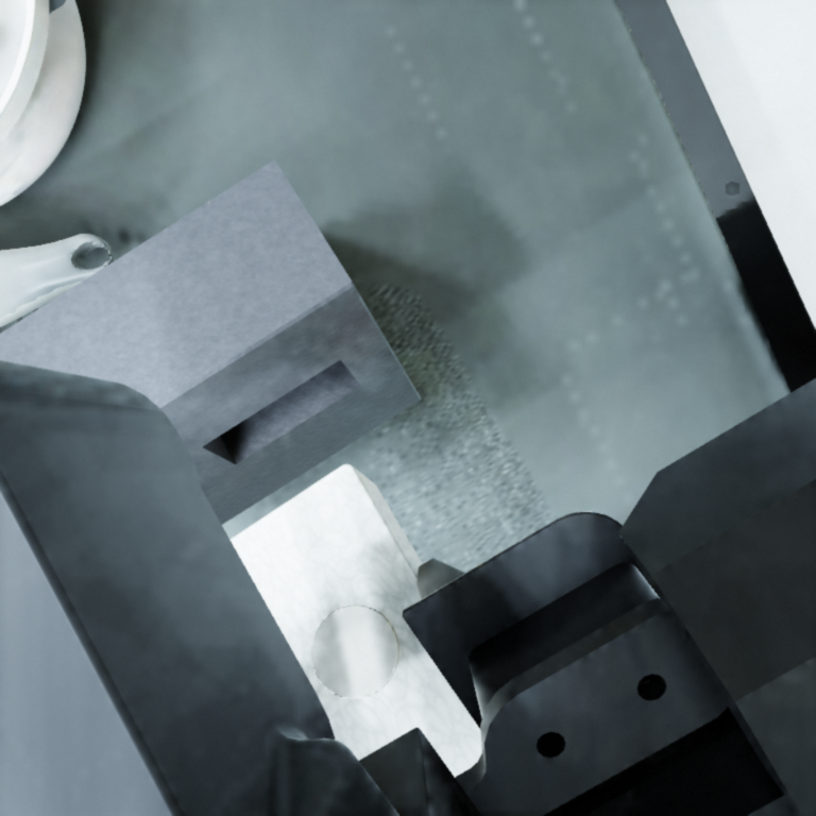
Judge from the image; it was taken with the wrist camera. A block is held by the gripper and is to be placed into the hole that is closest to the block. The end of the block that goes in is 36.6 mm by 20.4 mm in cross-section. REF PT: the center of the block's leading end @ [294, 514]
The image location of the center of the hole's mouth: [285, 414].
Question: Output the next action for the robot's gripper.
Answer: Swing the block's rear end 4° to the far side, pivoting on its leading end. Move the block 9 mm right and 3 mm to the far side. Then push it straight in.
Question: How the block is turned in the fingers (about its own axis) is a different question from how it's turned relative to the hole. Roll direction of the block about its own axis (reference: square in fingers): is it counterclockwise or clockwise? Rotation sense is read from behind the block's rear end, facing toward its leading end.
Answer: Clockwise
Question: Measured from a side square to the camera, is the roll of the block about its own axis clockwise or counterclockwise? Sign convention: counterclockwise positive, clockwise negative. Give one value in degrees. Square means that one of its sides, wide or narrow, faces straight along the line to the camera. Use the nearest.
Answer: 13
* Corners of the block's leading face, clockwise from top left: [208, 551], [348, 460], [373, 480], [245, 563]
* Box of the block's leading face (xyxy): [208, 460, 373, 563]
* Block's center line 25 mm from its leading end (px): [346, 610]
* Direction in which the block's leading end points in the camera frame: [-0.50, -0.78, 0.37]
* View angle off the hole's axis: 69°
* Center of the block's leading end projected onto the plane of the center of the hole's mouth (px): [247, 429]
